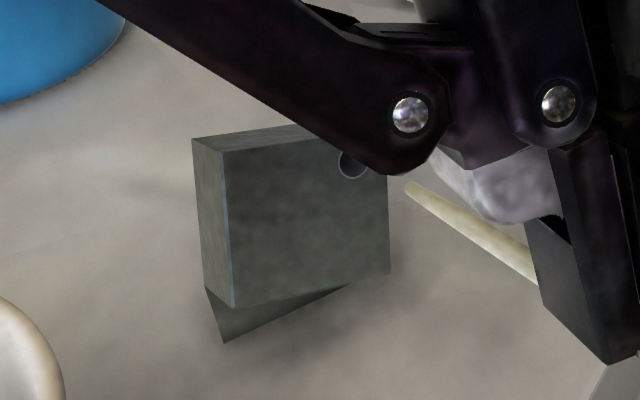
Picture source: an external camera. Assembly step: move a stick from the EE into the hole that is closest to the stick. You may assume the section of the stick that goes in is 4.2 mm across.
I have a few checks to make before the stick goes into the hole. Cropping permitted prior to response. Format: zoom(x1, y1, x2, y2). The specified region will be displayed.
zoom(310, 60, 510, 260)
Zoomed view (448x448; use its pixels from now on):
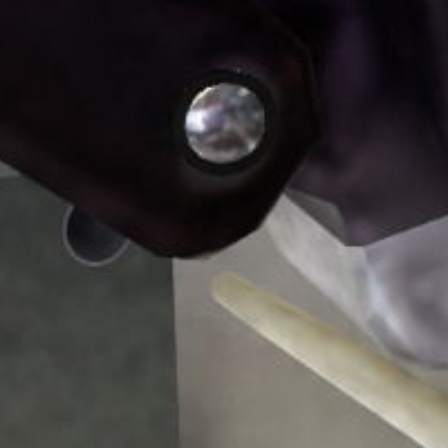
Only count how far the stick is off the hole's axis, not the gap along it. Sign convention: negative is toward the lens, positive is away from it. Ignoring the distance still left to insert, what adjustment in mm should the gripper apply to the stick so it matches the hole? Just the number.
-1.2
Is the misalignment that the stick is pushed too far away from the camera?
Yes
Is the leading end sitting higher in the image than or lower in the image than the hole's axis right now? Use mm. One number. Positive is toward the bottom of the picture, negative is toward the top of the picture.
1.2
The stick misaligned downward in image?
Yes
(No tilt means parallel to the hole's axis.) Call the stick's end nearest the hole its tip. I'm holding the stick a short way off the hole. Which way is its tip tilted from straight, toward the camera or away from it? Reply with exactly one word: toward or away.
away
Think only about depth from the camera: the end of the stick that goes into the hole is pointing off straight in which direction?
Away from the camera
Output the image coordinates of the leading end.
[224, 286]
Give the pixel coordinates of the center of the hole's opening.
[98, 226]
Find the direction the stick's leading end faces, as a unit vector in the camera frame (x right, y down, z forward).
[-0.22, -0.21, 0.95]
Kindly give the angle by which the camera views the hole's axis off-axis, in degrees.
30
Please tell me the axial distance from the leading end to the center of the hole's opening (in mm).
29.2
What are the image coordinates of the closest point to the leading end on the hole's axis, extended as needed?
[219, 273]
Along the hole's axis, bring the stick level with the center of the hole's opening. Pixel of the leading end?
[102, 238]
